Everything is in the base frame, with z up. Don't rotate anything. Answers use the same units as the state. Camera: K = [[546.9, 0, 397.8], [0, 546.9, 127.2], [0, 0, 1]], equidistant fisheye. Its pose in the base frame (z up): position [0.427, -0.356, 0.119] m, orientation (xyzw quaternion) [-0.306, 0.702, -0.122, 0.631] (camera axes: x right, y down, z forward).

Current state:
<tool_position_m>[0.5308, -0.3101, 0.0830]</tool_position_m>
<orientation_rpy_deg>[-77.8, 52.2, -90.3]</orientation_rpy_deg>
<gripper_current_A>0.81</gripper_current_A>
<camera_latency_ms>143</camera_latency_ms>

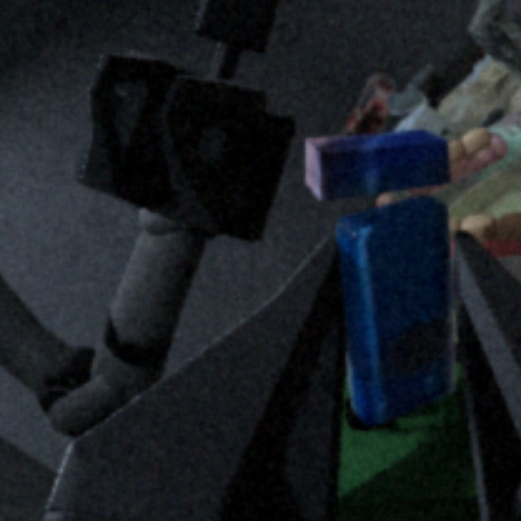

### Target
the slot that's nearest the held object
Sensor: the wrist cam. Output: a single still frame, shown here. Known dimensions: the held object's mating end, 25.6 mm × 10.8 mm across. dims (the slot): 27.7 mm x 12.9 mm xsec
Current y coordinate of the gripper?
-0.3101
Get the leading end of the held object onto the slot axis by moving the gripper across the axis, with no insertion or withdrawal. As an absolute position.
[0.5308, -0.3100, 0.0831]
